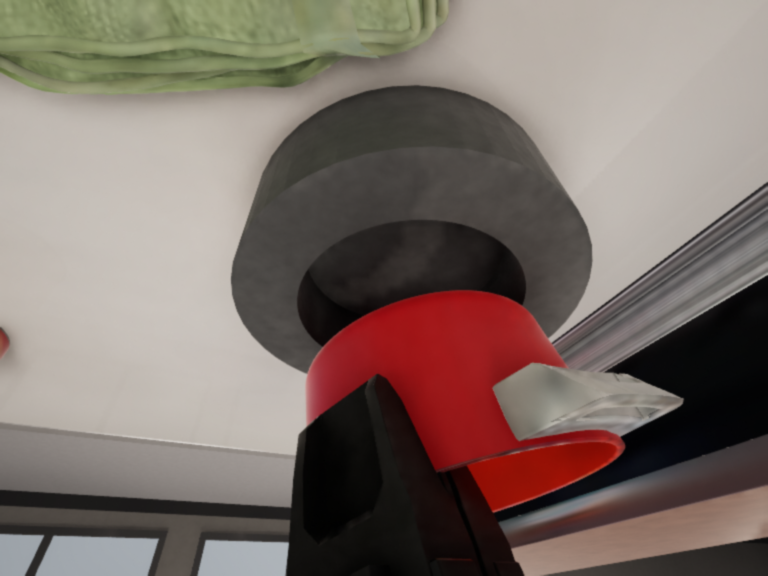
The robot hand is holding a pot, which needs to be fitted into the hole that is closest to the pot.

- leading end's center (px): [419, 356]
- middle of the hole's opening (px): [410, 310]
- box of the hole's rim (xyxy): [297, 220, 525, 367]
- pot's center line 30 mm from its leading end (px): [446, 441]
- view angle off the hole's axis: 51 degrees
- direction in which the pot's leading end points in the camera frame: [-0.21, -0.75, 0.62]
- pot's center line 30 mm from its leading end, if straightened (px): [429, 441]

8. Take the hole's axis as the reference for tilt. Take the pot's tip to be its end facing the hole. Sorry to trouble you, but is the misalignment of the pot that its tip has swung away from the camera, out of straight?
No

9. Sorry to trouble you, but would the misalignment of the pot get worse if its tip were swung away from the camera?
No

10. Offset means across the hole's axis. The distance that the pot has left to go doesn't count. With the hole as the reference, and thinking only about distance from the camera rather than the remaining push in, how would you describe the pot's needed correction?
Closer to the camera

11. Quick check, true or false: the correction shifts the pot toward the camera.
True

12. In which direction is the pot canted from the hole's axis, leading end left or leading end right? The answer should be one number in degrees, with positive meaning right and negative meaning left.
-10

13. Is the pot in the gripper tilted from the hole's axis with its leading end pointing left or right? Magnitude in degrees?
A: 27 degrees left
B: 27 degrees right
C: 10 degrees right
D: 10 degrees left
D

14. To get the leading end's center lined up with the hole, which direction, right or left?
left
